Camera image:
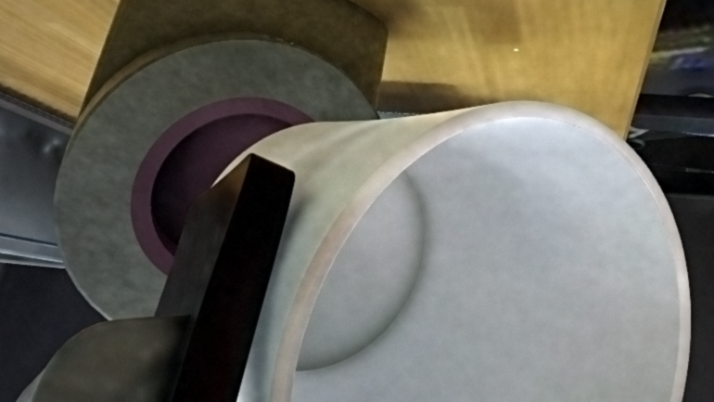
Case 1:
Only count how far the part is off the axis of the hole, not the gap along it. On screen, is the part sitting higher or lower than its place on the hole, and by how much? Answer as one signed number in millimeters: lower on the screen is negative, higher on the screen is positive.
+16.5 mm
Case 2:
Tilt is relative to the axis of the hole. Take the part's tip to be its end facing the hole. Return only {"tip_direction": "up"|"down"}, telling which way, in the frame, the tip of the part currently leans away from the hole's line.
{"tip_direction": "down"}
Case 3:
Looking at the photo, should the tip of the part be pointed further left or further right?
It should be pointed further right.
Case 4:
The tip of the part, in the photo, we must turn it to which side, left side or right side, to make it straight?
right
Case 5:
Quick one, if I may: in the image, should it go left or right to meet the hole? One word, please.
left
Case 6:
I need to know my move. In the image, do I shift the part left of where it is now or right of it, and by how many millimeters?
Left of it, 3.9 mm
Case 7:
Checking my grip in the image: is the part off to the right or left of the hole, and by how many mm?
Right, 3.9 mm
